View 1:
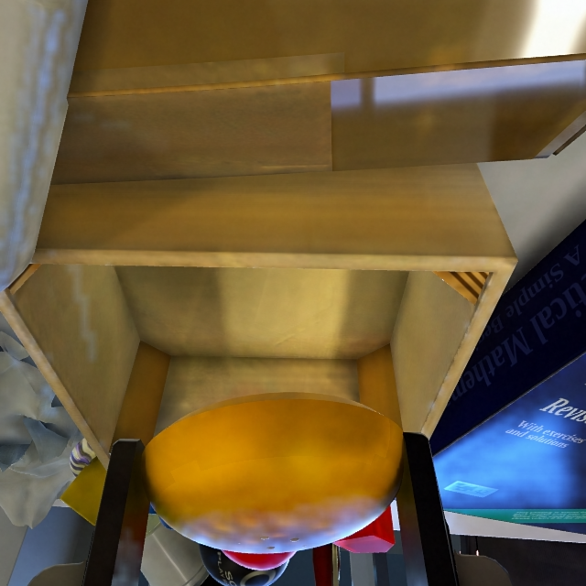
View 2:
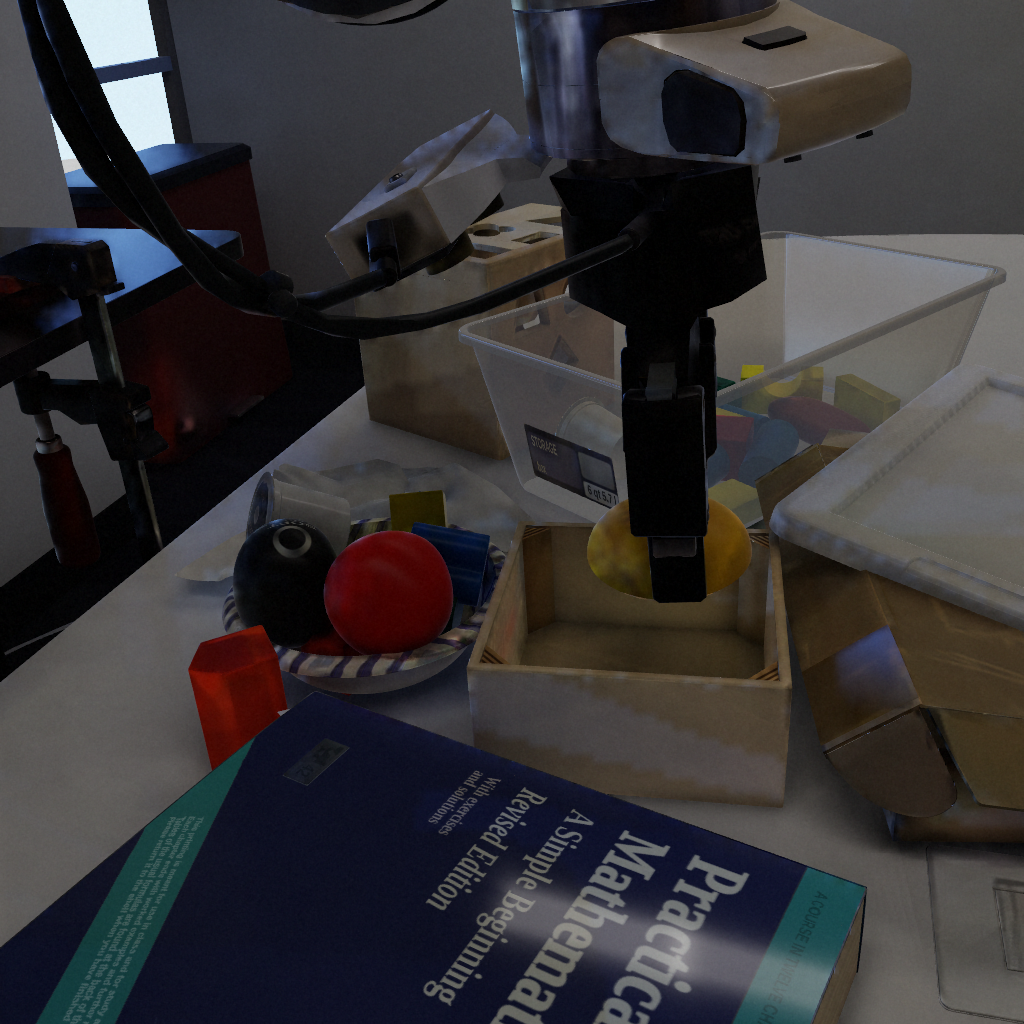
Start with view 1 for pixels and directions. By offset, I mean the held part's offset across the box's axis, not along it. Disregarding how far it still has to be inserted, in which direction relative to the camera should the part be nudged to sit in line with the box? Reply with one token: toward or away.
away
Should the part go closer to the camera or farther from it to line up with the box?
Farther
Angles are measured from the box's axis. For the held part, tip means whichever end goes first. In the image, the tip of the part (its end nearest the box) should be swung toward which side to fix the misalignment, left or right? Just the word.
right
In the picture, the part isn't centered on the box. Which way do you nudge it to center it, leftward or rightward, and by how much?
Leftward, 8 mm
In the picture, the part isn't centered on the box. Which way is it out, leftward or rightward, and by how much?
Rightward, 8 mm
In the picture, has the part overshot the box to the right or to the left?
It has overshot to the right.
